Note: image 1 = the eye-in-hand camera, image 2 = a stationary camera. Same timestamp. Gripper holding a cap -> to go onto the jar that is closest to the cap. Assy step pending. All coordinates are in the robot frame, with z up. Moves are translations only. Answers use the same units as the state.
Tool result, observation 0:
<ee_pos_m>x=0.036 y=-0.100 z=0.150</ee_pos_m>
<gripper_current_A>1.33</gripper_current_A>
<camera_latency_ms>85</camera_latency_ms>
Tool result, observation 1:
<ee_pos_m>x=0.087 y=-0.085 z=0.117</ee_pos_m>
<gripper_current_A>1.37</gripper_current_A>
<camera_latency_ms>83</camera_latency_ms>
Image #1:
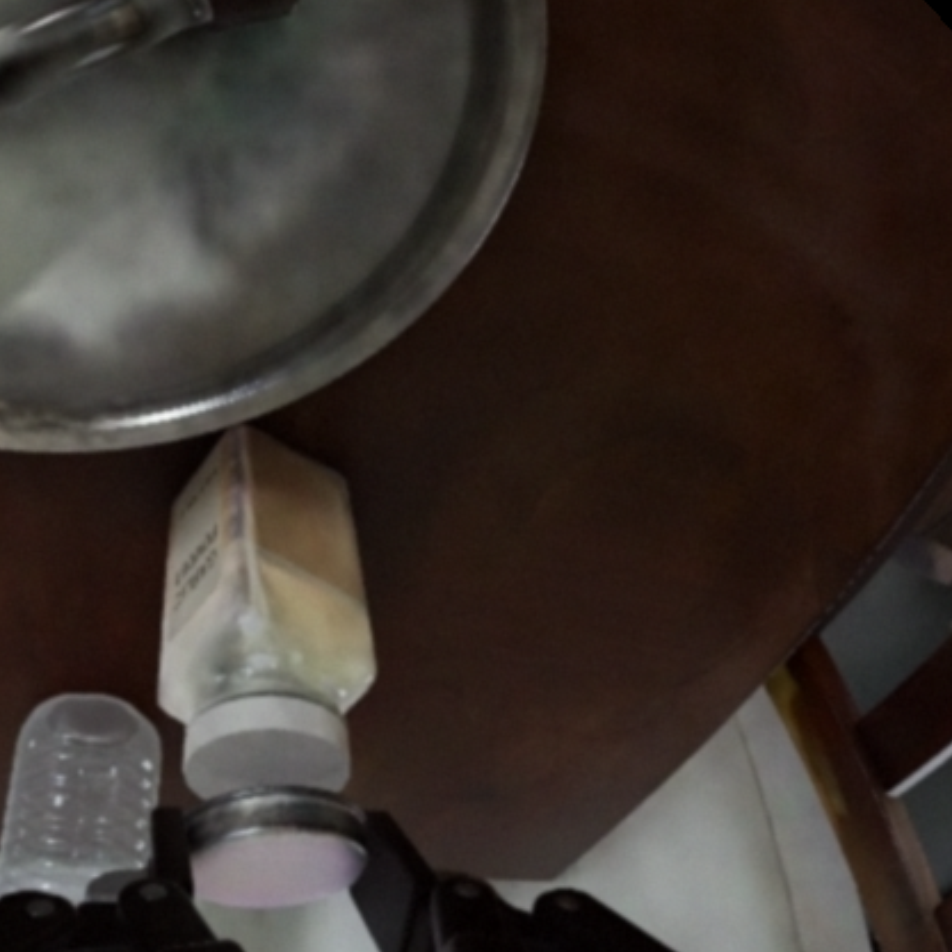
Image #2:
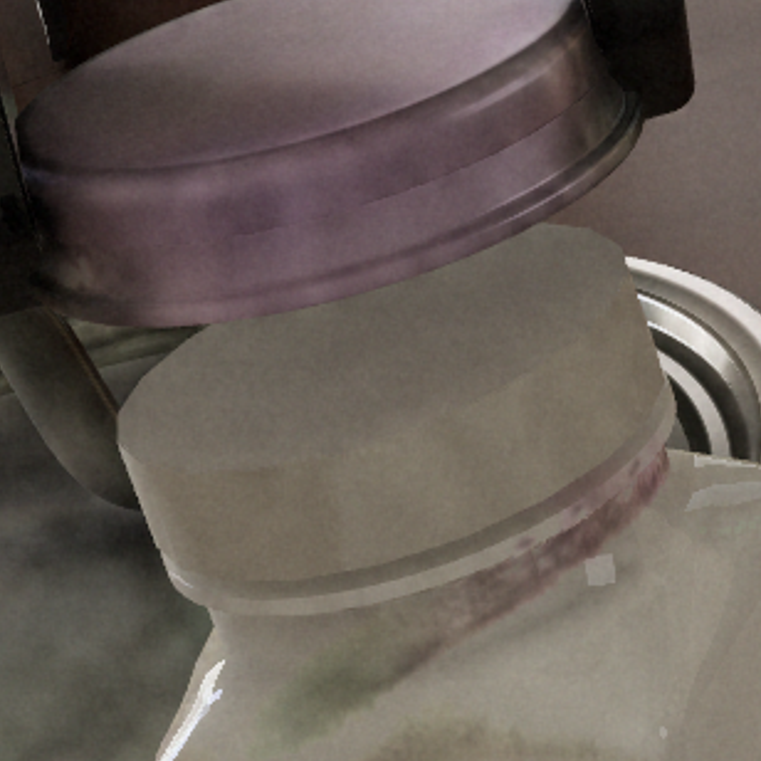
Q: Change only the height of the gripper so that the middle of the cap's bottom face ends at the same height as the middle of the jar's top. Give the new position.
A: x=0.087 y=-0.085 z=0.105
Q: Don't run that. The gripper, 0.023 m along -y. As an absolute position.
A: x=0.087 y=-0.108 z=0.117
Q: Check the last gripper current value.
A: 1.37 A
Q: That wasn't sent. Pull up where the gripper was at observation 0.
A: x=0.036 y=-0.100 z=0.150
